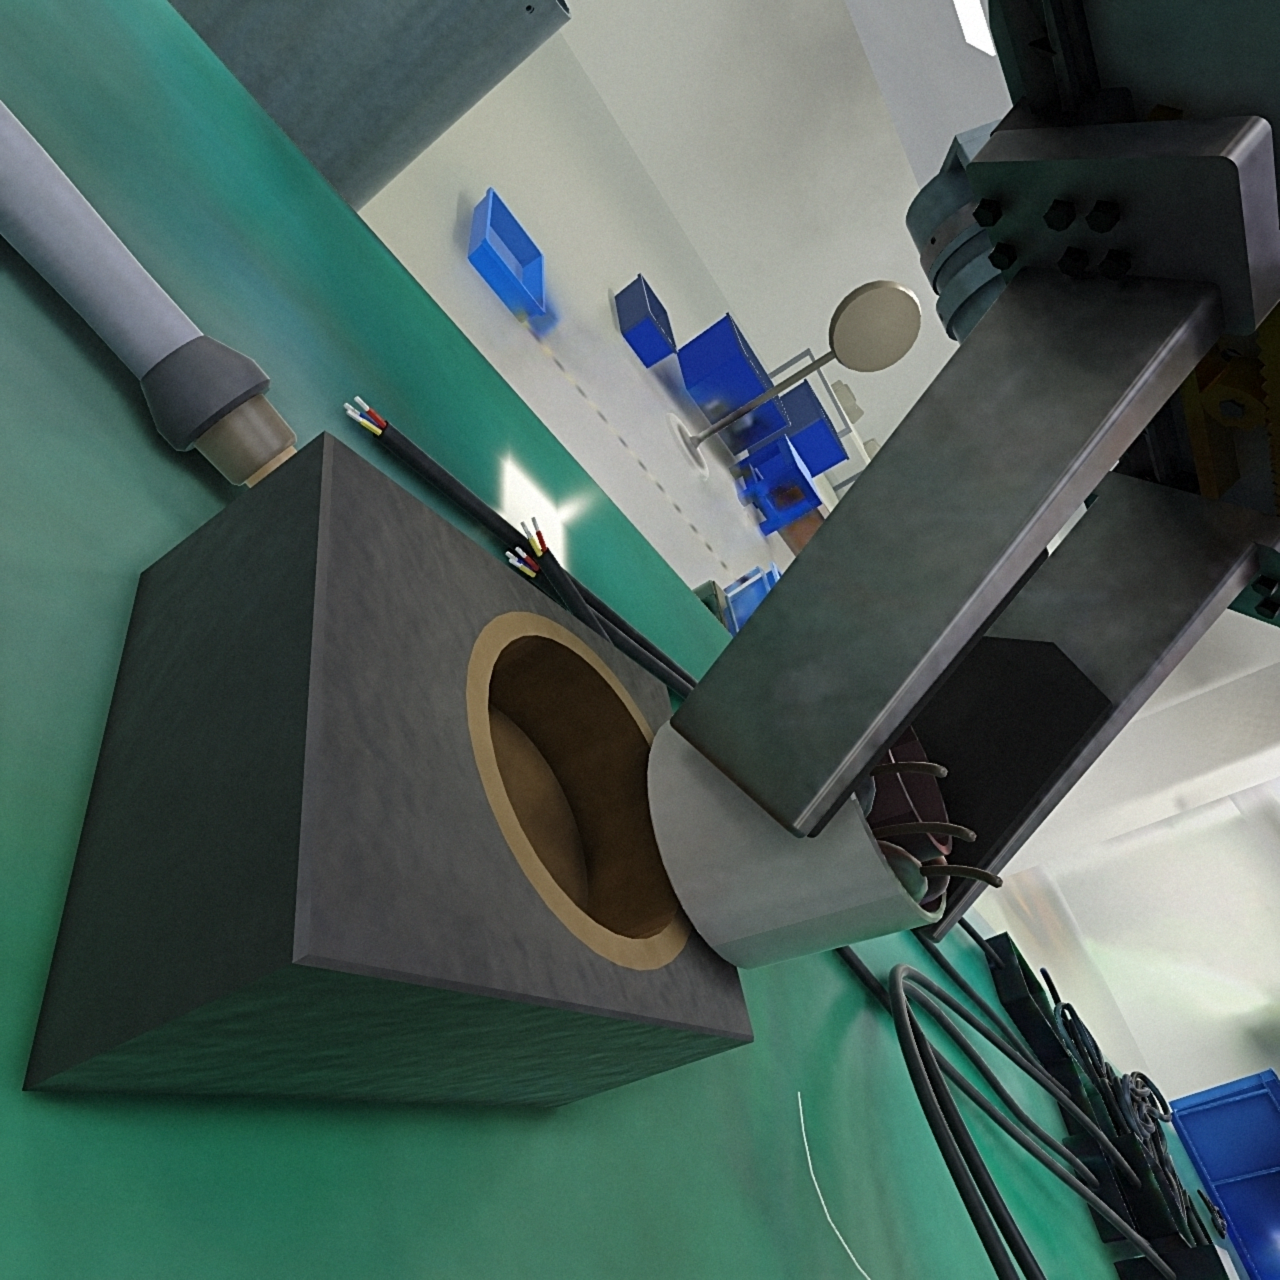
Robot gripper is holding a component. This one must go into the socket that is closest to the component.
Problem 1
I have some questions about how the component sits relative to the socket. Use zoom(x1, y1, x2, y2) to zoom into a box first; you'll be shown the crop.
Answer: zoom(280, 560, 980, 1260)
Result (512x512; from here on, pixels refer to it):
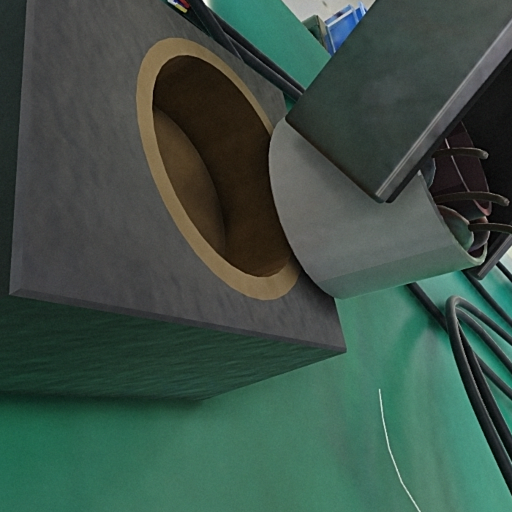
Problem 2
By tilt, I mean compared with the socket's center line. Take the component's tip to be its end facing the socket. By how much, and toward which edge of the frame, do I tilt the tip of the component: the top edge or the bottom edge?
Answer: 4° toward the bottom edge
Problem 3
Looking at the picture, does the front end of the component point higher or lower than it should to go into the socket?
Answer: higher
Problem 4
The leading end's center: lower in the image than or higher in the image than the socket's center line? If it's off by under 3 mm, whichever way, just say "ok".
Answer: lower
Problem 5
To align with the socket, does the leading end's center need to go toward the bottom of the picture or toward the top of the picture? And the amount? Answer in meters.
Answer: up, 0.0171 m
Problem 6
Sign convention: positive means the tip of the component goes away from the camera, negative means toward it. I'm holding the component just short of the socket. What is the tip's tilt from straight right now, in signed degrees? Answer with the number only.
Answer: 4
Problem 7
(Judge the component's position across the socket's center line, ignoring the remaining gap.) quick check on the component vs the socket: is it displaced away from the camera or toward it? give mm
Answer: away from the camera, 26.8 mm
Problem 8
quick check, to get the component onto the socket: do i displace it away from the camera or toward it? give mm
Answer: toward the camera, 26.8 mm
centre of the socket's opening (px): [231, 159]
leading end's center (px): [319, 203]
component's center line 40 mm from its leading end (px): [478, 149]
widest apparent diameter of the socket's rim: 239 px
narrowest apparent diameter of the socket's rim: 110 px
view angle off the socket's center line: 63 degrees
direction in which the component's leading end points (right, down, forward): [-0.82, 0.39, 0.42]
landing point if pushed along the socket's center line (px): [306, 208]
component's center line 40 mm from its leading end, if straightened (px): [473, 135]
